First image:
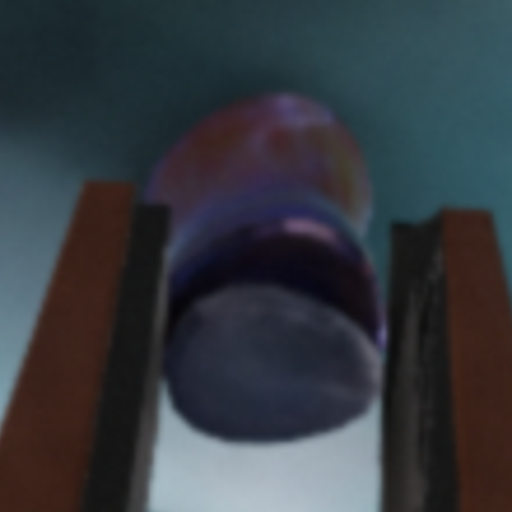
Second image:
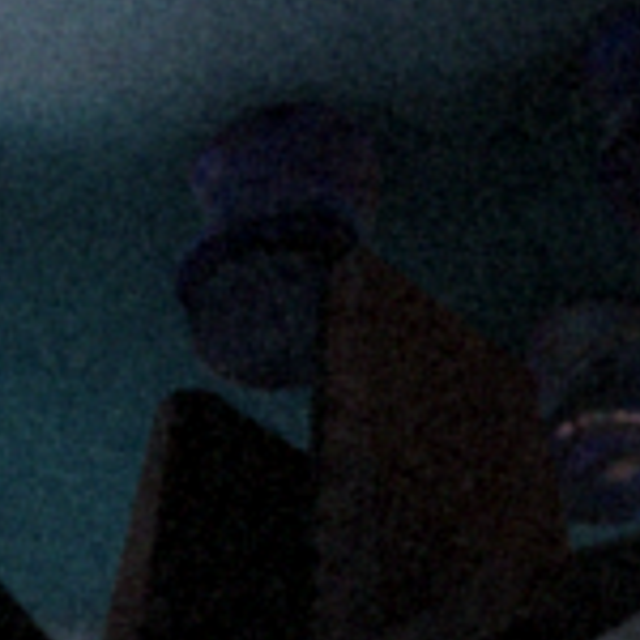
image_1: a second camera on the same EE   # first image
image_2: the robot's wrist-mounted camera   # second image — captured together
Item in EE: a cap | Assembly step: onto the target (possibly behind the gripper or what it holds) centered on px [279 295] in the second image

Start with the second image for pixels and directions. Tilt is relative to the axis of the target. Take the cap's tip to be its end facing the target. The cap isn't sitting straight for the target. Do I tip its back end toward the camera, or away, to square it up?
Away
